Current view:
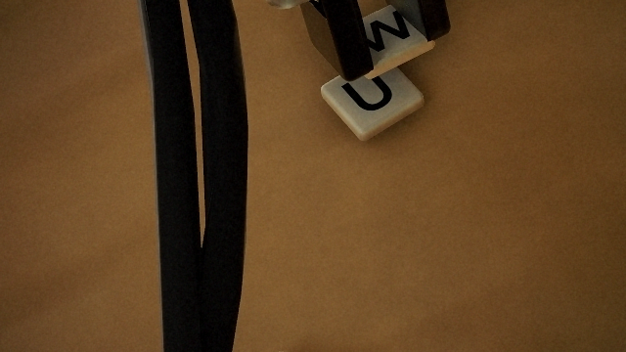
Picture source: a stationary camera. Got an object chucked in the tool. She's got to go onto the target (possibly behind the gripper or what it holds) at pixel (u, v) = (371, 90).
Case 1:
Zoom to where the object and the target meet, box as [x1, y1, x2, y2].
[260, 0, 520, 260]
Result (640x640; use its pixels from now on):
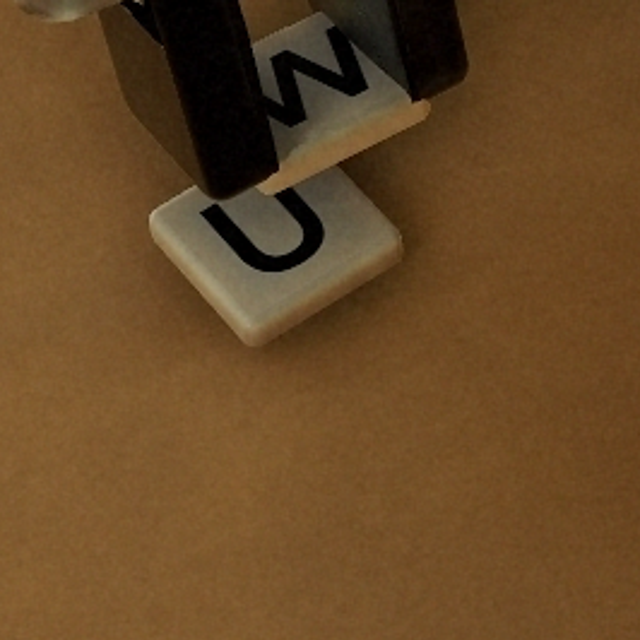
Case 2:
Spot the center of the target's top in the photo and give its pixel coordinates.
[273, 222]
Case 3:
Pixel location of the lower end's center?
[309, 114]
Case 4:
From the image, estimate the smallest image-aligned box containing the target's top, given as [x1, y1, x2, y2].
[141, 117, 408, 332]
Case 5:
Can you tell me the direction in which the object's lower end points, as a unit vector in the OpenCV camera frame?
[0.24, 0.72, 0.65]
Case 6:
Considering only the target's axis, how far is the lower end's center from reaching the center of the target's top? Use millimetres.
7.2 mm
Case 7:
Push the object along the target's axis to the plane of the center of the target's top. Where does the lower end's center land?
[315, 160]
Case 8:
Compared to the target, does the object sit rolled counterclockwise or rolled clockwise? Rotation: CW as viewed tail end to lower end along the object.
clockwise
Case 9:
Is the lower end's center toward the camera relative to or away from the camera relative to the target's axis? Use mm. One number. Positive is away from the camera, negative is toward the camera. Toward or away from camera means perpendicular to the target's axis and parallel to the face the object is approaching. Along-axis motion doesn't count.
7.1
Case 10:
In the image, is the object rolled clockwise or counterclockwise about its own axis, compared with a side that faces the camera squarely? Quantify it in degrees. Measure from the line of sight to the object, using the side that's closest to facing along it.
17.5° counterclockwise
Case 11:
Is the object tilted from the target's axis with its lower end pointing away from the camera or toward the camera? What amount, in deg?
13.1° toward
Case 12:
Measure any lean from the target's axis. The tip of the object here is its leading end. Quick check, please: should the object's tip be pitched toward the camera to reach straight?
No
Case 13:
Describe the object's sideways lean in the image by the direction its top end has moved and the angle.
Left, 6.0°
